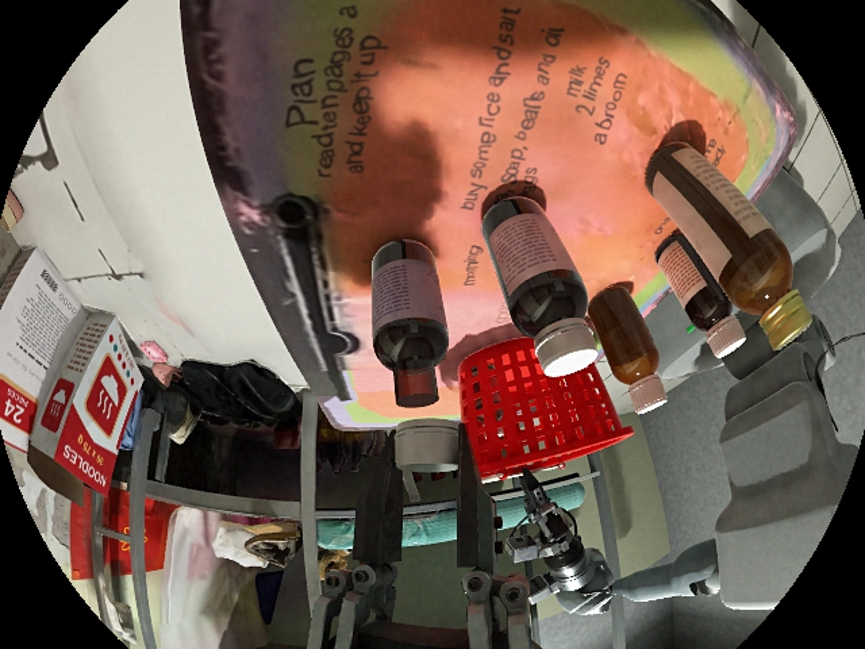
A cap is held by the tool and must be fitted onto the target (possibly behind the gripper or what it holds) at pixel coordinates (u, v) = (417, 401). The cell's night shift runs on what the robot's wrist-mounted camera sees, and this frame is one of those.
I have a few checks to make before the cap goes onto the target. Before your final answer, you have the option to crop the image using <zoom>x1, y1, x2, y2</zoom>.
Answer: <zoom>340, 330, 520, 510</zoom>
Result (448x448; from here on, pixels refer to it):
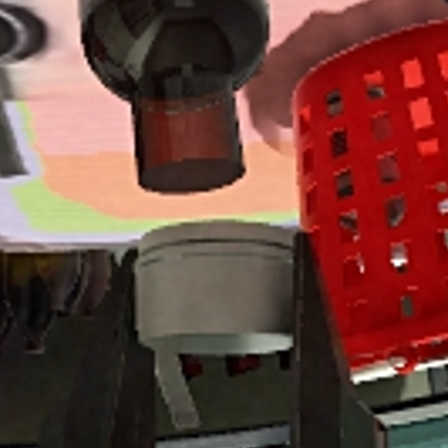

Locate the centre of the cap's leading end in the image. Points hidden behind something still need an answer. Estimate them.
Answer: (220, 241)

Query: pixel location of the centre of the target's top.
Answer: (191, 177)

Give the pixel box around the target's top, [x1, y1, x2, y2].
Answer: [137, 158, 246, 194]

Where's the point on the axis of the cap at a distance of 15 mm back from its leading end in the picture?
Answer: (221, 323)

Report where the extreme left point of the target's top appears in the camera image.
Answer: (137, 183)

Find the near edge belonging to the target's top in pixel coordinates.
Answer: (188, 159)

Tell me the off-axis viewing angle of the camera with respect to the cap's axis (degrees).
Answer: 74°

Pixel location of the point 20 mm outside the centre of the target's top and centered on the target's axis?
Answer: (202, 274)

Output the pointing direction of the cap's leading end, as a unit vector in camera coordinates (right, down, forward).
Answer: [-0.01, -0.82, 0.57]

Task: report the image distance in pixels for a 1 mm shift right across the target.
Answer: 5.0

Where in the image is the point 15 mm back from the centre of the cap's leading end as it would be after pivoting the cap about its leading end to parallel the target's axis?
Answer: (231, 323)

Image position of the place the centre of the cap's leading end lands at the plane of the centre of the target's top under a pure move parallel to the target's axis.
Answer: (209, 155)

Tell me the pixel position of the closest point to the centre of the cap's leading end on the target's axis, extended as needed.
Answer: (201, 258)

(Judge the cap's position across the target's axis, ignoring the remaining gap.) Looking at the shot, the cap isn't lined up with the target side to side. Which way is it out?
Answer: Right

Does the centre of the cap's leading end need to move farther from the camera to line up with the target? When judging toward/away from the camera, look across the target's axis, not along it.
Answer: yes
